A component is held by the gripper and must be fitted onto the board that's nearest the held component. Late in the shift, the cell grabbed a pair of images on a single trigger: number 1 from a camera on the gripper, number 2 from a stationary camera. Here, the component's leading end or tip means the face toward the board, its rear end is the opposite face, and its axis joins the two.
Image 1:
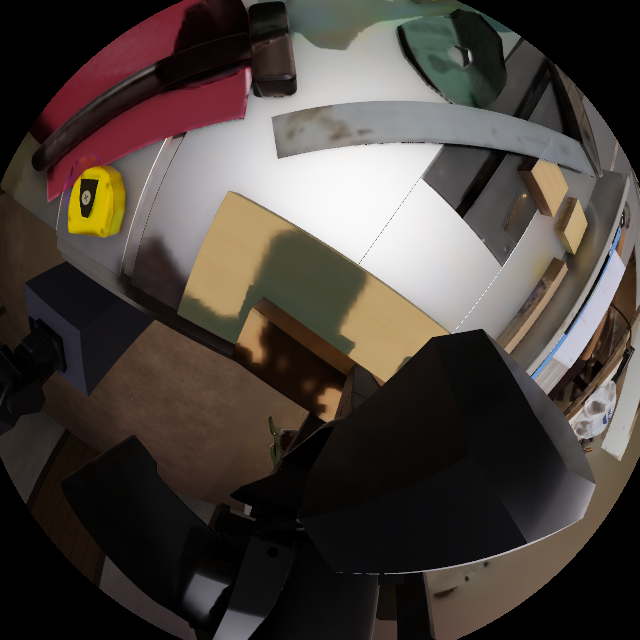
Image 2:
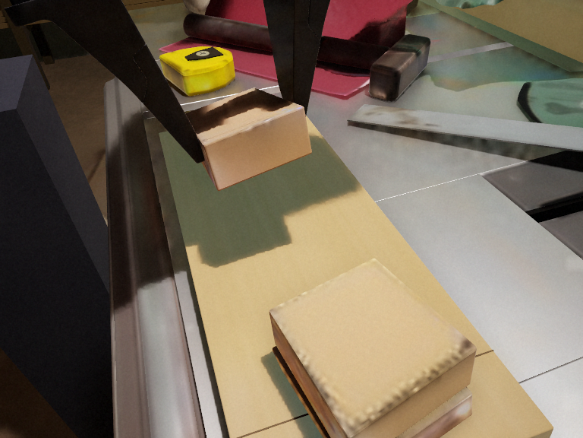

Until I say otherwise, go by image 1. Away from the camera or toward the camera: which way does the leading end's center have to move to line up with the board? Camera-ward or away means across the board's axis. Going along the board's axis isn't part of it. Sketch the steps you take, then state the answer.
Image 1: leading end at (311, 362), board at (345, 336)
Image 2: leading end at (244, 148), board at (286, 226)
Let g be the gap along the axis, d the offset away from image 1's camera, and s the offset to the right in image 1
s ≈ -25.5 mm
In image 1 it looks 9.6 mm out along the axis: 0.56 g + 0.83 d + 0.1 s = 9.6
In image 2 it looks 38.6 mm out along the axis: 0.74 g - 0.57 d - 0.35 s = 38.6
Solving: g = 33.8 mm, d = -8.2 mm
=> away
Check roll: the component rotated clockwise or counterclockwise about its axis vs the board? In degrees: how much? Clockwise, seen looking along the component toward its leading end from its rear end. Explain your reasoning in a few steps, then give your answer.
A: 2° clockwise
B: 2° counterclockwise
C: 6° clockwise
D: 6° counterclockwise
Across its leading end, its midline runs from (252, 321) to (369, 399)
Matched to the board, that would run from (253, 318) to (368, 401)
So it's rolled about 2° counterclockwise
=> B
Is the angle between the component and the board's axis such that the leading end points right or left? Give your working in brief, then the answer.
Leading end at (311, 362)
10 mm back along its center line: (306, 371)
If it were straight, that would be at (312, 372)
The difference has a component of 5.7 px left
At about 1.68 px/mm, that's 5.7 / 1.68 = 3.4 mm
Its rear end leans asin(3.4 / 10) = 20° that way, so its leading end points right
=> right
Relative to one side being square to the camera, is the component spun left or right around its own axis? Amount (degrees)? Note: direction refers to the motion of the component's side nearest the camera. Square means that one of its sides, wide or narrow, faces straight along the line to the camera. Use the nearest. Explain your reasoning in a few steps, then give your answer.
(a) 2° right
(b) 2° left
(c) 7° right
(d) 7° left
Across its leading end, its midline runs from (252, 321) to (369, 399)
Square to the camera, that would run from (250, 327) to (374, 395)
So it's rolled about 7° right
=> c
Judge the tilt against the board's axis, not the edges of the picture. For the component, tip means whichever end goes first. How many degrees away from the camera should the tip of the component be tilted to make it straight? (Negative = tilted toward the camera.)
-6°
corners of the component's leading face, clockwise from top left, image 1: (264, 295), (391, 381), (351, 415), (242, 342)
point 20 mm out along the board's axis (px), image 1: (349, 352)
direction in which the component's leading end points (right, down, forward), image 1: [0.28, -0.42, 0.86]
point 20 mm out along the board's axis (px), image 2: (284, 194)
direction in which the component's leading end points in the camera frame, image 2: [0.30, 0.86, 0.42]
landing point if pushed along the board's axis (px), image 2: (251, 203)
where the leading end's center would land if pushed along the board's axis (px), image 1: (310, 334)
